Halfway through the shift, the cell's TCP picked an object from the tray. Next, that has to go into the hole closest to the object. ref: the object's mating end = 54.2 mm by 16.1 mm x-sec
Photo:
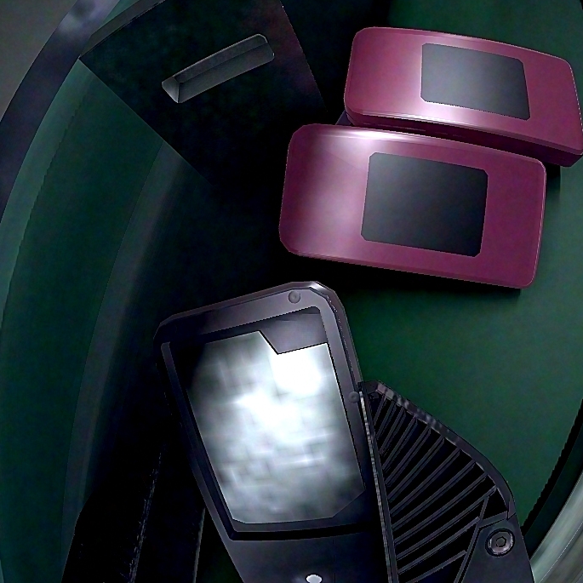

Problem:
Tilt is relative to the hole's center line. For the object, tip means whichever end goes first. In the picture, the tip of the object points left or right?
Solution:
left

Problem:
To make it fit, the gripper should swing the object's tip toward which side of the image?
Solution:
Right

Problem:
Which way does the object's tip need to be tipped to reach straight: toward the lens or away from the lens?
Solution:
Away from the lens, by 15°.

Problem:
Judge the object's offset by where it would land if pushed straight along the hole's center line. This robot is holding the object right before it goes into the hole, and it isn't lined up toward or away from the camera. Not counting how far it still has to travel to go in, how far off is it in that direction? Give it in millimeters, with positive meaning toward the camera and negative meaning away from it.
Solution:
+4.3 mm
